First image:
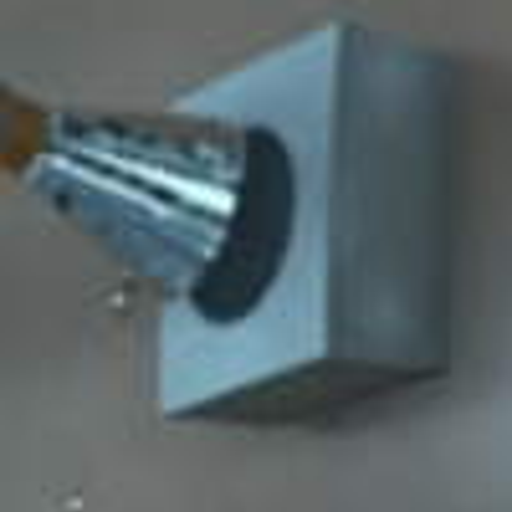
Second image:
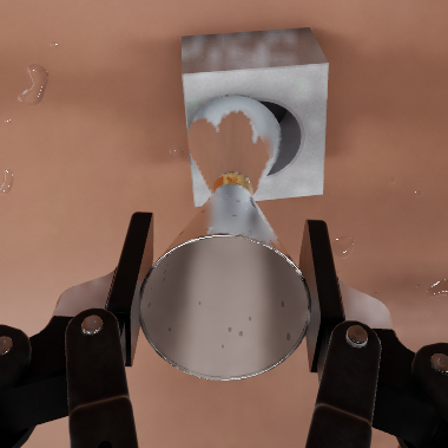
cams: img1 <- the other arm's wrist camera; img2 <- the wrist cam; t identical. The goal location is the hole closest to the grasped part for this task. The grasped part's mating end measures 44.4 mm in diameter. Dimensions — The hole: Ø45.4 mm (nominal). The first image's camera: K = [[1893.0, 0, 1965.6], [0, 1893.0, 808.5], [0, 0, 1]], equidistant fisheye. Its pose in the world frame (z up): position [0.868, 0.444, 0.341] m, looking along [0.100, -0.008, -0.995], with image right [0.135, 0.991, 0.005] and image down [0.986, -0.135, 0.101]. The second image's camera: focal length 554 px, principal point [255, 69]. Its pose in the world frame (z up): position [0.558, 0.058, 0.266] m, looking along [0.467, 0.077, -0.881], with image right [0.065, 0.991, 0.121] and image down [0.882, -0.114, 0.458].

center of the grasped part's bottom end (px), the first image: [195, 209]
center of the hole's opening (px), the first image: [237, 226]
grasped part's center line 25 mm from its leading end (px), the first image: [114, 176]
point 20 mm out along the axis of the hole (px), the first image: [175, 214]
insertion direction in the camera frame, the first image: [-0.01, -0.10, 0.99]
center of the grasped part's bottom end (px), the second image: [235, 140]
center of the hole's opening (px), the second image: [255, 141]
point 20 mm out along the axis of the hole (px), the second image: [260, 166]
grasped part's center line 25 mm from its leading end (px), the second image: [233, 163]
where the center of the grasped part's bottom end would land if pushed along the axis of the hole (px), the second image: [234, 133]
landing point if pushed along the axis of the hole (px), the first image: [213, 212]
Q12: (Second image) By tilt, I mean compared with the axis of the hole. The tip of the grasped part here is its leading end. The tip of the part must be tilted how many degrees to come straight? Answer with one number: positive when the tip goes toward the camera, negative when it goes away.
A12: +12°
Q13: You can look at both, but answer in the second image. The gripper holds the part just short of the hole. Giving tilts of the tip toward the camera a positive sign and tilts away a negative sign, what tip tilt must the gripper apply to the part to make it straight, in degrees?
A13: +12°
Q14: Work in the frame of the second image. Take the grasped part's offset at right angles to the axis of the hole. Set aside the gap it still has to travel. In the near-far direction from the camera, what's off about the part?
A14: It's too near the camera.
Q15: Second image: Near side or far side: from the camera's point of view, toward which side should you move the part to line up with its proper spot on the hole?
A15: Far side
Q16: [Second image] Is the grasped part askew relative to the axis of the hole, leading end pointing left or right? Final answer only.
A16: right
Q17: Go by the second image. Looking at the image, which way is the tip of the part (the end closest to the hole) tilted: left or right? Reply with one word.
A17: right
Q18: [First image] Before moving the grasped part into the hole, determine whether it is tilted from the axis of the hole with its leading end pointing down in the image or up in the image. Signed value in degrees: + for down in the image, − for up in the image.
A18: 9
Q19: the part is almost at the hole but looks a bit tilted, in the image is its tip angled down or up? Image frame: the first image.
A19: its tip is angled down.
